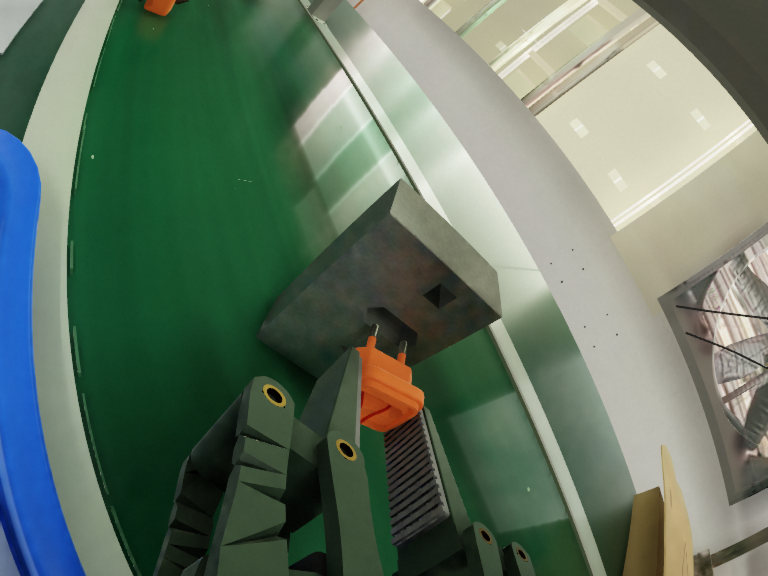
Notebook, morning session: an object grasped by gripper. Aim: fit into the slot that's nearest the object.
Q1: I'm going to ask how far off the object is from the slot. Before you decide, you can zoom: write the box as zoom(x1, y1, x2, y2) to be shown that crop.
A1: zoom(280, 270, 480, 470)
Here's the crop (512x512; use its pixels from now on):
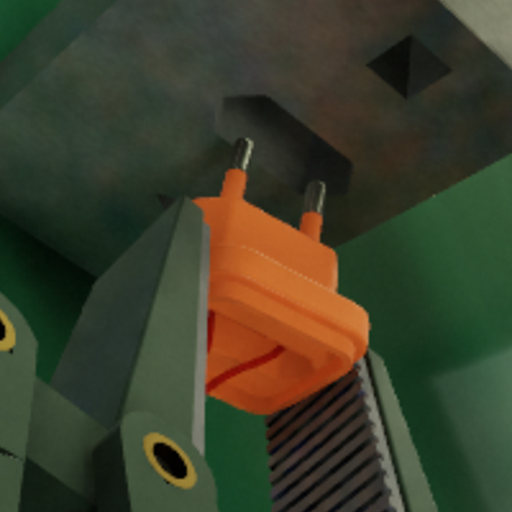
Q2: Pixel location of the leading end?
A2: (281, 164)
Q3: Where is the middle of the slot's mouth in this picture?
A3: (284, 148)
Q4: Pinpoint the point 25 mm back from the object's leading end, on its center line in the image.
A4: (262, 263)
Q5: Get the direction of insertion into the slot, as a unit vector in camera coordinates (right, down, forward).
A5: [0.16, -0.64, 0.75]
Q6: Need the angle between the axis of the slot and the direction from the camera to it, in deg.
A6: 47.1
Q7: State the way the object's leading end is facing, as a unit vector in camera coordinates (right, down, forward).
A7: [0.15, -0.62, 0.77]
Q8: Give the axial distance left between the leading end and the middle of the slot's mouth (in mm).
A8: 2.1
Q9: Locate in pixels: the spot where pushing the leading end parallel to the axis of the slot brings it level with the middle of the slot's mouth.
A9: (283, 156)
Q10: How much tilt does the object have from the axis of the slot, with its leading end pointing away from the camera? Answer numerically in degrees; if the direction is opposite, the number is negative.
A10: 1.5
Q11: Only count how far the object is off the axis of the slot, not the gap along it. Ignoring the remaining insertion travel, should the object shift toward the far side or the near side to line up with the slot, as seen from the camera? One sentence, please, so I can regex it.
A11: It should shift toward the near side.
